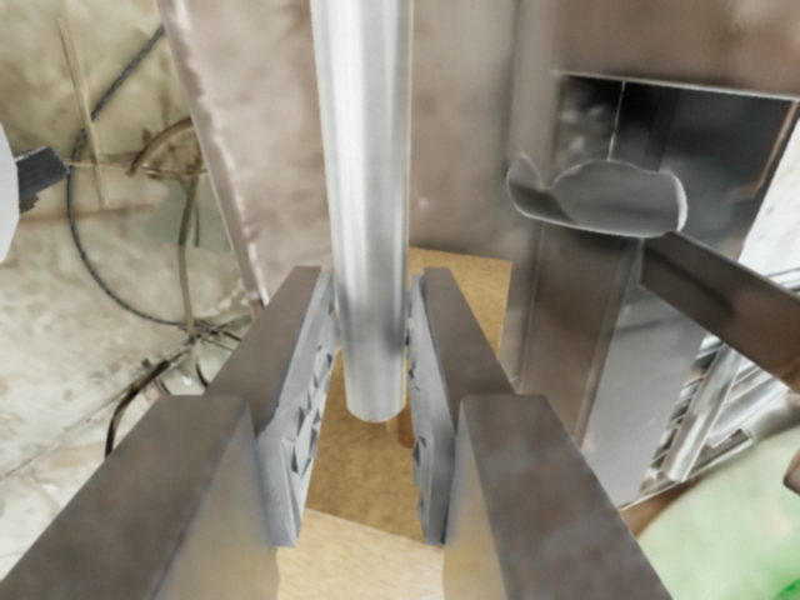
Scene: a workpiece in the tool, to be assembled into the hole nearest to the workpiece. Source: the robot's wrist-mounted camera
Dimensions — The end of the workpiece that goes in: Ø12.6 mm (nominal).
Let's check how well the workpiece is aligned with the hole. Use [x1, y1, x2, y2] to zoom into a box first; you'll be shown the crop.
[210, 110, 620, 520]
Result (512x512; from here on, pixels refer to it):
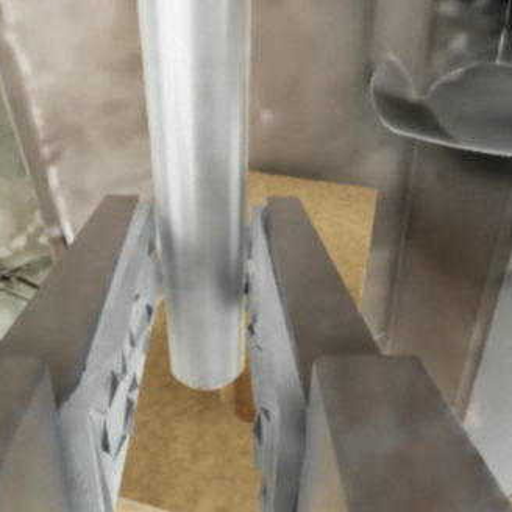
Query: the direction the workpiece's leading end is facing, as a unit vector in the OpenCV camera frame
[0.01, 0.95, 0.32]
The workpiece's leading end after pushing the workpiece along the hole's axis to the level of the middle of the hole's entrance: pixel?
(208, 413)
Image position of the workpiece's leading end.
(207, 373)
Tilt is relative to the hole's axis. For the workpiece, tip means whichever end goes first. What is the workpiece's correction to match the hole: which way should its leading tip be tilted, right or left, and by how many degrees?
Left, 2 degrees
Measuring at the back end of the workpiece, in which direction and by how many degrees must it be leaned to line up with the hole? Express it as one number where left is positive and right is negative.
-2°
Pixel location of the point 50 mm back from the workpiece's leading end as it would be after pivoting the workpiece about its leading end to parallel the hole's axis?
(202, 32)
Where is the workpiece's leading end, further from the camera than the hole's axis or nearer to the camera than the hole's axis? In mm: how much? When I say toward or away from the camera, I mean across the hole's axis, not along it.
Nearer, 5.6 mm
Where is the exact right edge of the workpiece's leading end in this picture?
(244, 373)
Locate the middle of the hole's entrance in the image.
(263, 388)
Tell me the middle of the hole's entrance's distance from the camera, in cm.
9.5 cm
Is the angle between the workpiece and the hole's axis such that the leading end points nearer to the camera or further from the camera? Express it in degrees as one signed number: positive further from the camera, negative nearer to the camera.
-13
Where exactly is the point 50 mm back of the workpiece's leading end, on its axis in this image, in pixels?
(195, 24)
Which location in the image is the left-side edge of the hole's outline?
(218, 387)
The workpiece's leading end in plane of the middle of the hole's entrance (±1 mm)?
No
